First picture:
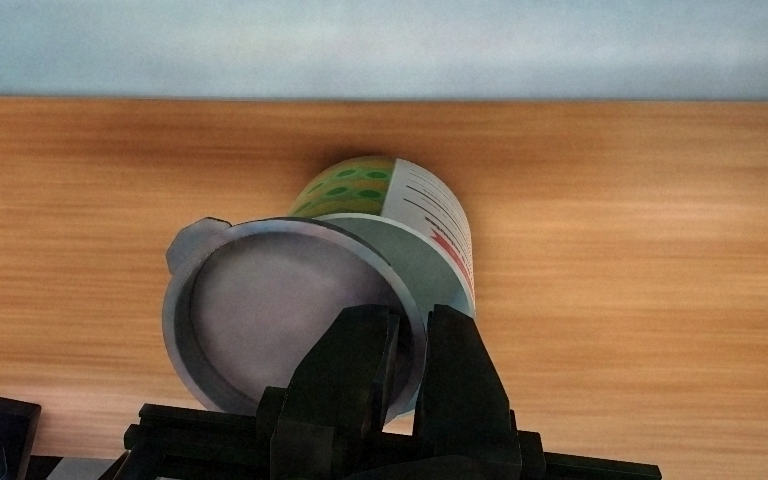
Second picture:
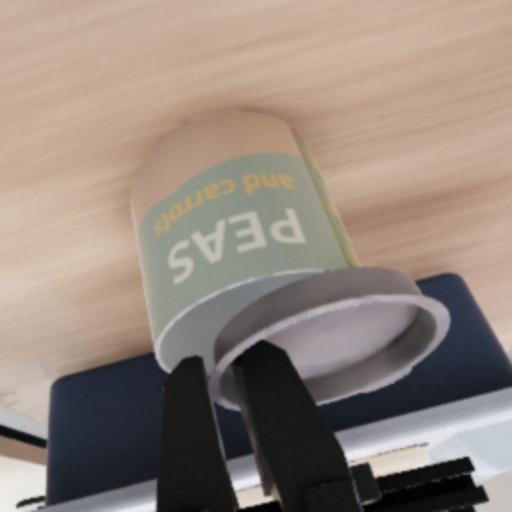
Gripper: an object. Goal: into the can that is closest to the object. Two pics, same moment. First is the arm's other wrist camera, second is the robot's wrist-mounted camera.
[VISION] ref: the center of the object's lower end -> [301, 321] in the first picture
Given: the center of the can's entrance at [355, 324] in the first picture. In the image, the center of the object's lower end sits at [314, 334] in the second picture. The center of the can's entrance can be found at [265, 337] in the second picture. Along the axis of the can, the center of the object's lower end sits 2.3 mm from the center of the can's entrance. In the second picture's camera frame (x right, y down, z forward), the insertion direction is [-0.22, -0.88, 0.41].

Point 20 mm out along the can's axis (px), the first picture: [343, 366]
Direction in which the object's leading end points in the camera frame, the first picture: [0.09, -0.42, 0.90]
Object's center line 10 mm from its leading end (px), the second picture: [325, 365]
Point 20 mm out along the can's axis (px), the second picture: [284, 402]
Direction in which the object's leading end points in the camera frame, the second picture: [-0.21, -0.87, 0.45]
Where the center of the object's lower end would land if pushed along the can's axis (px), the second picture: [312, 327]
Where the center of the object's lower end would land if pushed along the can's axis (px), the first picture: [303, 316]
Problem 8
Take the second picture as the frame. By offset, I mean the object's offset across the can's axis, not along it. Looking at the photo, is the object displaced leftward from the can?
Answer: No
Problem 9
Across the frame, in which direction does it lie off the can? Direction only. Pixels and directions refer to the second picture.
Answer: right
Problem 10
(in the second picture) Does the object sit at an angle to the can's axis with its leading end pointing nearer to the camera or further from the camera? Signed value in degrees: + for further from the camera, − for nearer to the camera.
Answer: 2.4
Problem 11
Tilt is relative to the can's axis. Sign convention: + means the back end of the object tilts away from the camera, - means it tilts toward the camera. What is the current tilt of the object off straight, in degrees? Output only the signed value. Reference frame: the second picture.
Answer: -2.4
